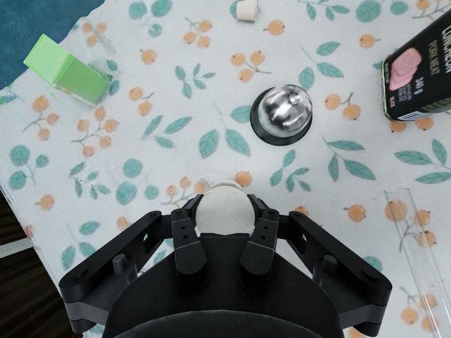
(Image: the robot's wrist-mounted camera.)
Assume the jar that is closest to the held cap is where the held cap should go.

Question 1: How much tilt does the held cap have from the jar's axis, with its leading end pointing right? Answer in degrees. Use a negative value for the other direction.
-3.0

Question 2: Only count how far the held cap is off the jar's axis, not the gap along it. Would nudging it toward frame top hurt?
No

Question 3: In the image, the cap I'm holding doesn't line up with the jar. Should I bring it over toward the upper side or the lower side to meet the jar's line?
upper

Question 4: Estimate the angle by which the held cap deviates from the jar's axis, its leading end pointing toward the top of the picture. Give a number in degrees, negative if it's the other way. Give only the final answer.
7.4

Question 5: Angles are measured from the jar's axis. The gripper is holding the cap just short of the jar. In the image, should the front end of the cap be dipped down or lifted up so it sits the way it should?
down

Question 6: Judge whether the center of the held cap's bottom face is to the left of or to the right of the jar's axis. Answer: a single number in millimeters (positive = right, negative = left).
0.8

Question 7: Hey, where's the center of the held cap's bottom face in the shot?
[225, 212]

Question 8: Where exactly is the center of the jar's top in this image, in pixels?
[224, 205]

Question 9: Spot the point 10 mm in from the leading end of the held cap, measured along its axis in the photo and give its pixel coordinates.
[225, 217]

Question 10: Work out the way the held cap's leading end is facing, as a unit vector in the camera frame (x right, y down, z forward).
[0.01, -0.08, 1.00]

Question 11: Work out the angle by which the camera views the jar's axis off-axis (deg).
13.4 degrees

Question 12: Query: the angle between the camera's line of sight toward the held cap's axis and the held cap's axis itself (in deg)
23.0 degrees

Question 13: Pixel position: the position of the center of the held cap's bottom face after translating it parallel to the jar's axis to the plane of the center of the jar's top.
[225, 211]
